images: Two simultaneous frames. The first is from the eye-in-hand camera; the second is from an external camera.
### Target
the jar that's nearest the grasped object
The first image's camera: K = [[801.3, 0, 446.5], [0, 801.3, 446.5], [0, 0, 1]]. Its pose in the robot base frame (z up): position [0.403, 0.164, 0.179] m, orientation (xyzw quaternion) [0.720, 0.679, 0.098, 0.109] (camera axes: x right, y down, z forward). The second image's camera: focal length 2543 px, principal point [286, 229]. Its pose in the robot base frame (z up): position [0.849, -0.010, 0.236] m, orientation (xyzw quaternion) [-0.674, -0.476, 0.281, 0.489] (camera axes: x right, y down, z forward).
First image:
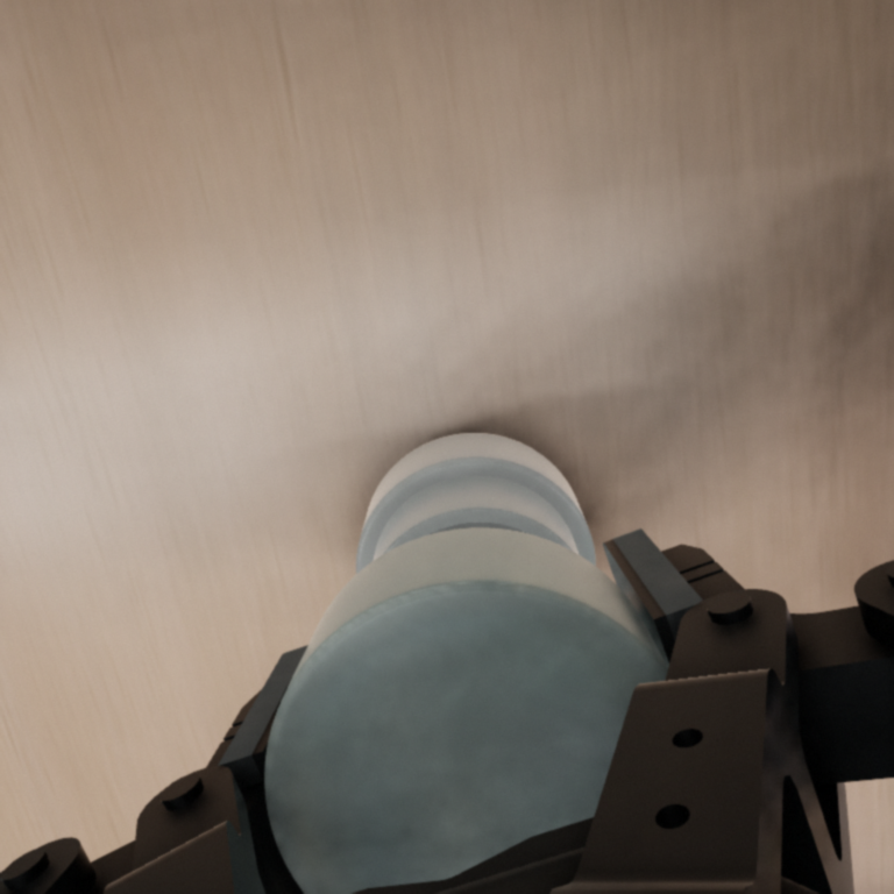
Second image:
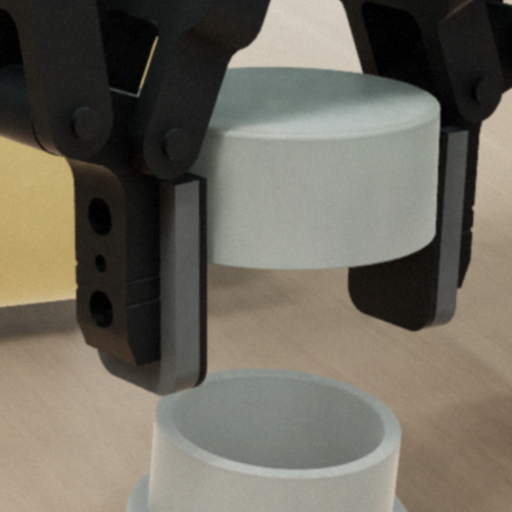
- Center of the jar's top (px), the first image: [478, 614]
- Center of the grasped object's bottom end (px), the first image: [480, 700]
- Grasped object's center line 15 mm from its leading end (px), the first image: [481, 756]
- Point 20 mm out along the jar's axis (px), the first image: [482, 672]
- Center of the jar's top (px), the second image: [278, 419]
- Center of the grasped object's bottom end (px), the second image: [282, 227]
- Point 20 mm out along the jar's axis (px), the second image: [288, 316]
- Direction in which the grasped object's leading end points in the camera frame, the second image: [-0.02, 0.96, 0.27]
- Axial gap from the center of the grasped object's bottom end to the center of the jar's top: 35.0 mm
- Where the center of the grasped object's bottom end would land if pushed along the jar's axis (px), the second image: [265, 407]
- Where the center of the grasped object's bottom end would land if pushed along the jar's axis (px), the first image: [474, 591]
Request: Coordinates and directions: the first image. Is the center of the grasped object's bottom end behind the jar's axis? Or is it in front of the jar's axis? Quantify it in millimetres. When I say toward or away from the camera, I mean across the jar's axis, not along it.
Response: 4.9 mm in front
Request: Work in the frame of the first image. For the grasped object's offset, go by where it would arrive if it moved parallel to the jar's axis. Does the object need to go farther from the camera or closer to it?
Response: Farther from the camera, by 4.9 mm.
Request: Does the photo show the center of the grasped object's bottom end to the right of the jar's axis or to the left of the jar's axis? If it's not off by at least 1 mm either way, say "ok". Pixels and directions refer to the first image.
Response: ok
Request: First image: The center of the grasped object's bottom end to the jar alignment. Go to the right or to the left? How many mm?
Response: 0.4 mm right
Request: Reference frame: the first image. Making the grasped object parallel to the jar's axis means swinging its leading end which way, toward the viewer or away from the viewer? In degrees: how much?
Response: 7° toward
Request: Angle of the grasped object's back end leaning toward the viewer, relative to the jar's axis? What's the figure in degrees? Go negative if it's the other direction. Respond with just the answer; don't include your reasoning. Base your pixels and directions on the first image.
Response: 7
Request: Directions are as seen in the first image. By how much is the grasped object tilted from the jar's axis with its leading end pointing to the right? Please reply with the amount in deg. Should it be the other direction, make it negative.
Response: 1
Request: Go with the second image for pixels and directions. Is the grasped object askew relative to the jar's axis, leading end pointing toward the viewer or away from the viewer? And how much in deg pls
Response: 6° toward
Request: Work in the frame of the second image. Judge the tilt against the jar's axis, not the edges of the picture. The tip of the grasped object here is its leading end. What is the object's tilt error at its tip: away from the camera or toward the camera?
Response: The tip is off by 6° toward the camera.
